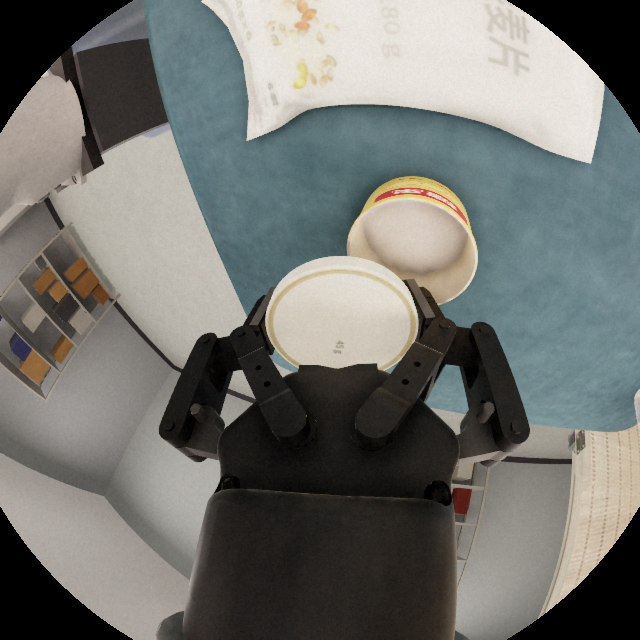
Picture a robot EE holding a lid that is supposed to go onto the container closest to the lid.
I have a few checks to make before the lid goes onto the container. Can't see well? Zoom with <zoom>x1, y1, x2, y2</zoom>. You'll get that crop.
<zoom>230, 140, 560, 470</zoom>
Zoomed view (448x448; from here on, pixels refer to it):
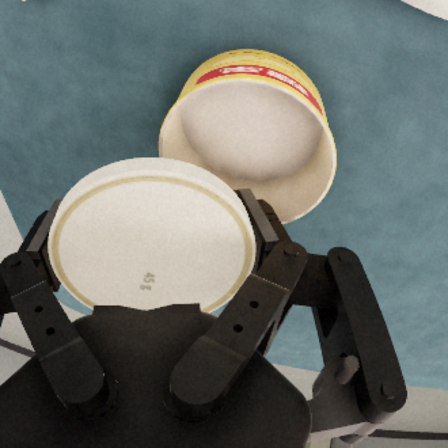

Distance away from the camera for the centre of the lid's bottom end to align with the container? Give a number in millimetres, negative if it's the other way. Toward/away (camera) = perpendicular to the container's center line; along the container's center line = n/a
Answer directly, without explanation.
-24

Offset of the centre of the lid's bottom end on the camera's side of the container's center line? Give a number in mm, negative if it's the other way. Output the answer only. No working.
-24

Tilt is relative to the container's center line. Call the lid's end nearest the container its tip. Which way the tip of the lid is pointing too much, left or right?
It points too much to the left.

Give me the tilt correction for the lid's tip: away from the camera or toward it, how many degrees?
Toward the camera, 11.3°

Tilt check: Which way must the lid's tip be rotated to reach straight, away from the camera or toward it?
The tip must be rotated 11.3° toward the camera.
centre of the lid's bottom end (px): [151, 247]
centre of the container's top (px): [246, 164]
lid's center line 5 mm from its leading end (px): [151, 256]
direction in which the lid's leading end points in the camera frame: [0.09, -0.66, 0.75]
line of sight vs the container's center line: 35.7°
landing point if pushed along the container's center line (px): [174, 188]
